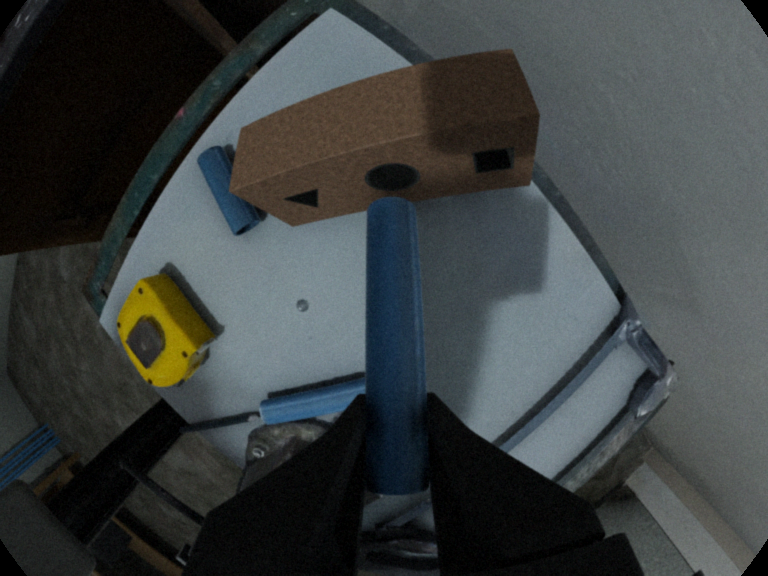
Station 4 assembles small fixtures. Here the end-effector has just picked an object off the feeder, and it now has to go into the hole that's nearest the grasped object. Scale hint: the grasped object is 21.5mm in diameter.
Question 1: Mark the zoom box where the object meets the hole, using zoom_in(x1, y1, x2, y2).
zoom_in(280, 120, 570, 410)
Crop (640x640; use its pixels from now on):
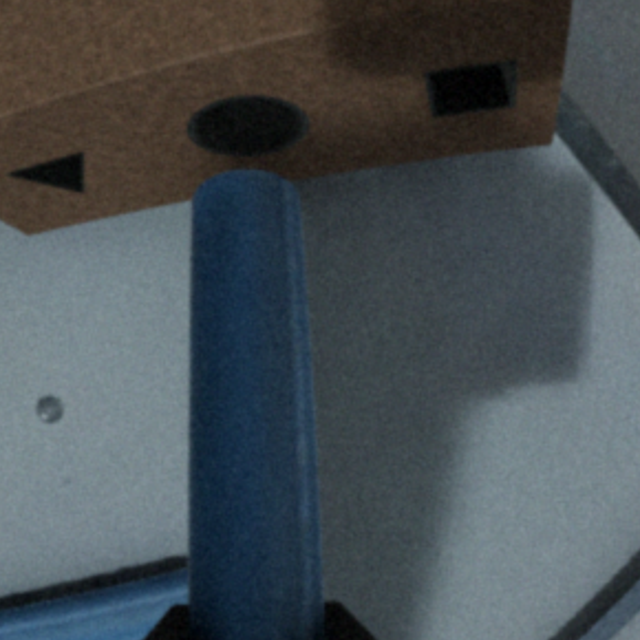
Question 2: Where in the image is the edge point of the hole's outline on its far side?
(249, 153)
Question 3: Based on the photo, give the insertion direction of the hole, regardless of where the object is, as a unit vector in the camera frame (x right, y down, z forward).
[-0.04, -0.98, 0.18]
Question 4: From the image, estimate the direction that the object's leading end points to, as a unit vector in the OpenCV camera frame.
[-0.01, -0.92, 0.38]
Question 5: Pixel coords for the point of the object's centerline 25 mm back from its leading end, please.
(249, 312)
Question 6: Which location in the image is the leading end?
(245, 201)
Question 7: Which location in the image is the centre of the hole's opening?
(248, 128)
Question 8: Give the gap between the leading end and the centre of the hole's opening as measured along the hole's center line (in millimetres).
17
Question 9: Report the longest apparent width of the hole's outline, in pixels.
108
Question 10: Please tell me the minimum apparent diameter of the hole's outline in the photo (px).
53
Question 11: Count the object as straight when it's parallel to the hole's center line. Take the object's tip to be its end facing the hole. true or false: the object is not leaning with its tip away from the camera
false
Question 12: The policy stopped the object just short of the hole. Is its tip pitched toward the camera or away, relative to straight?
Its tip is pitched away from the camera.
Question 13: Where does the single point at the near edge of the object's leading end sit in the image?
(243, 168)
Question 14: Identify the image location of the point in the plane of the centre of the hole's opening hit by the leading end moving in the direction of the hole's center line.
(241, 130)
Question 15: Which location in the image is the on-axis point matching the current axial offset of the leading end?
(252, 200)
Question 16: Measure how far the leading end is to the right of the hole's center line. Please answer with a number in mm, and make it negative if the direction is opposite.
-1
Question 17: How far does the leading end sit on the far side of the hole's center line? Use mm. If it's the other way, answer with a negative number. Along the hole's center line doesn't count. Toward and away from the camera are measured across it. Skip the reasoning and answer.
1
